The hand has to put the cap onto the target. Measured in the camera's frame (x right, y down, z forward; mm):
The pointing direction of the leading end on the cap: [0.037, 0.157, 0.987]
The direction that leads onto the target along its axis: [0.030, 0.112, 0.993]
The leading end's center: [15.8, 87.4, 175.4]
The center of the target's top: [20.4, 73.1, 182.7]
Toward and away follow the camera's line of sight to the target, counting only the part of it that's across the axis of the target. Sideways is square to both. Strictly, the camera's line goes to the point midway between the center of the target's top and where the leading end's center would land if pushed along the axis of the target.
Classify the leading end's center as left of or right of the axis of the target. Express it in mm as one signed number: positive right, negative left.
-7
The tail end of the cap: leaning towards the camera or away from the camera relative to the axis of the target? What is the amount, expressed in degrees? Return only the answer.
2.6° towards
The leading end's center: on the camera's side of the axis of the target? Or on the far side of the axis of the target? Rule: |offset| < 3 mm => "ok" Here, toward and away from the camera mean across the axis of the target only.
far side
